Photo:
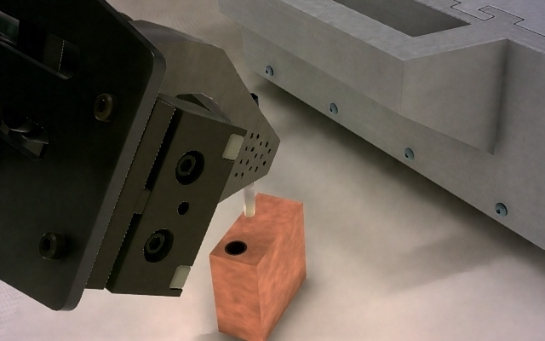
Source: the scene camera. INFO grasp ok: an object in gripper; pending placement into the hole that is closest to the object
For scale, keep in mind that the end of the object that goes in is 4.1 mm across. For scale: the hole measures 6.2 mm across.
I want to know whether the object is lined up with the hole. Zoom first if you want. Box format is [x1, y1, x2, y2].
[210, 190, 310, 290]
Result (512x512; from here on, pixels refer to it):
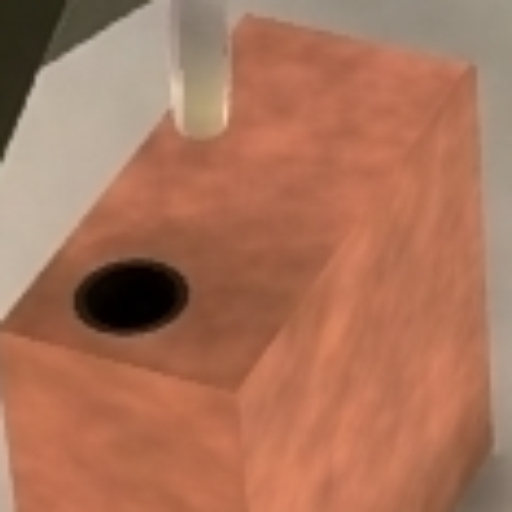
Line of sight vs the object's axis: 56°
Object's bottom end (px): [201, 131]
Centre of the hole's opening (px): [131, 297]
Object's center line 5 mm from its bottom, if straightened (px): [195, 68]
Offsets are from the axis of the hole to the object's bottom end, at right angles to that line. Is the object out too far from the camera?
Yes
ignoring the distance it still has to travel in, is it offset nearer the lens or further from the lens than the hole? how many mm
further from the lens, 4 mm
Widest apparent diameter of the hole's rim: 95 px
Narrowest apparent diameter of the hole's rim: 61 px
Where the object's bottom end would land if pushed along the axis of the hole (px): [211, 250]
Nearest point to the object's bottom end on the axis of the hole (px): [118, 177]
